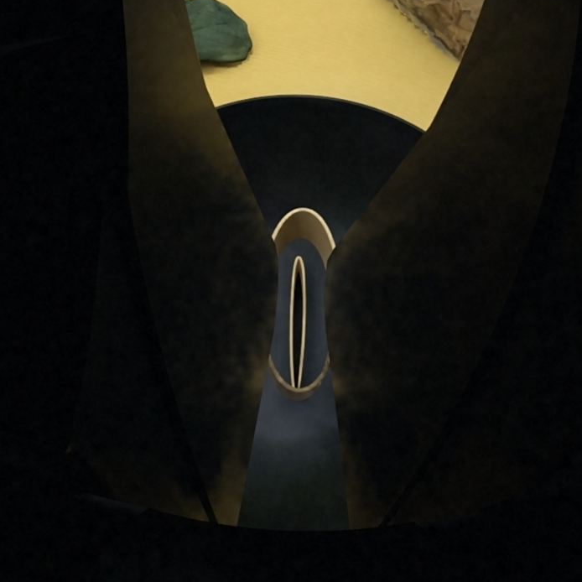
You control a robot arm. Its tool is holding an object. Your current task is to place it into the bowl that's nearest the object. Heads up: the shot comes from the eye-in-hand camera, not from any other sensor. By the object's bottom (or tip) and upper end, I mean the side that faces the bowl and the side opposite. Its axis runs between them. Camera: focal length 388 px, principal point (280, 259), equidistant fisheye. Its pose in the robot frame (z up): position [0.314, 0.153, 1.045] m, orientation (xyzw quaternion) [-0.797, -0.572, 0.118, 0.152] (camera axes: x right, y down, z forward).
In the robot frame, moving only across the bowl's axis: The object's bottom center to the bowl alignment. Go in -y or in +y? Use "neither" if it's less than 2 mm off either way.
+y

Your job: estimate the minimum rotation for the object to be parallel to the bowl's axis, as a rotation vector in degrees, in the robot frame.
[3, 5, 0]

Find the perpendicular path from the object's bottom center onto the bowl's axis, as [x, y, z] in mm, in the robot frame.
[-6.2, 3.3, 0.0]

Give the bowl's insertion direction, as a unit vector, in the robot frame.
[0.00, 0.00, -1.00]

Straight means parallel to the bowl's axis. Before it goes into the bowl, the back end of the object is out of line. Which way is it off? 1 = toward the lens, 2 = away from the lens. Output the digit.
2

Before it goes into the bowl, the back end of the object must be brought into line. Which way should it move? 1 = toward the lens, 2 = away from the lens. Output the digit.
1

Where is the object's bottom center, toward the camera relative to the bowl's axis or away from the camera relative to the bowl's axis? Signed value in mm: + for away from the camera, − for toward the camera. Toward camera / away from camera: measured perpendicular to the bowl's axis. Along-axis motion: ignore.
-7

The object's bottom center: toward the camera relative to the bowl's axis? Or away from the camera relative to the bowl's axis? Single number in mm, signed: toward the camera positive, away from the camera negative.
7

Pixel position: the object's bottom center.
(298, 312)

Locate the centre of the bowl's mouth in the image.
(302, 292)

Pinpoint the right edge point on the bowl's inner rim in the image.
(538, 317)

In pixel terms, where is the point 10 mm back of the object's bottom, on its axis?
(300, 299)

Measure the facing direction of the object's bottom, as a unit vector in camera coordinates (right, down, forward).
[0.00, 0.47, 0.88]

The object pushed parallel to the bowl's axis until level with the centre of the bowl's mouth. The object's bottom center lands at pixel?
(298, 314)

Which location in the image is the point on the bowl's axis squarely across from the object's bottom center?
(302, 289)
